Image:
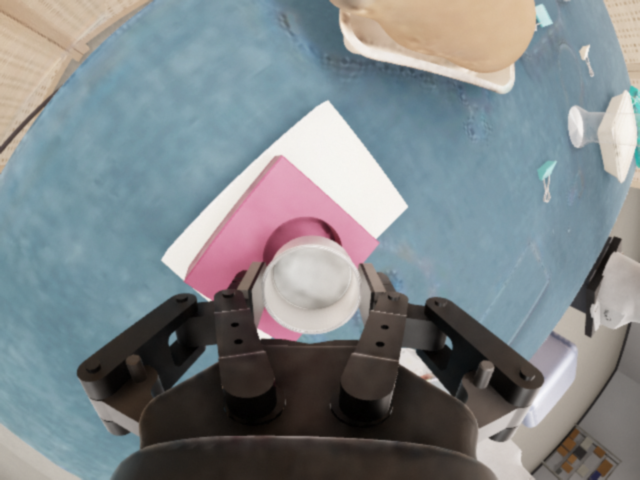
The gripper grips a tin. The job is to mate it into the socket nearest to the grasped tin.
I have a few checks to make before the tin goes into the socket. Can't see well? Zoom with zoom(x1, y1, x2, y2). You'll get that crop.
zoom(230, 140, 410, 320)
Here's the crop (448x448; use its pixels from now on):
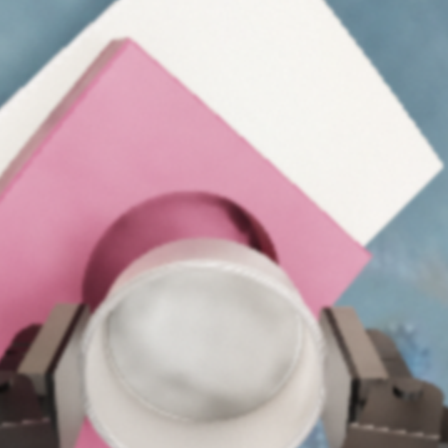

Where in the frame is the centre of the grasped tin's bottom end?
(203, 335)

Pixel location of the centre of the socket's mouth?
(184, 292)

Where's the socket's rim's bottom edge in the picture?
(186, 384)

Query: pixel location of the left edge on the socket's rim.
(81, 301)

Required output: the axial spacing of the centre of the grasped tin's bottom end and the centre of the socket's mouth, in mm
15

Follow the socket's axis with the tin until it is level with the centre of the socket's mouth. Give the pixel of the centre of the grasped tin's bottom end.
(187, 312)

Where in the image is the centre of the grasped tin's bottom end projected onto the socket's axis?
(200, 313)

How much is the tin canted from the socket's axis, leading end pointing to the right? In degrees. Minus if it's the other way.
16

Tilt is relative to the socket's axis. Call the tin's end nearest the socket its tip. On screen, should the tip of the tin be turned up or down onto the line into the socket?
down

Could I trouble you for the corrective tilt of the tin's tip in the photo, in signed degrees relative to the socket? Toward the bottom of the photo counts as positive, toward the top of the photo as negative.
+3°

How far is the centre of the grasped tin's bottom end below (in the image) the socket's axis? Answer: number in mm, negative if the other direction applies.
5
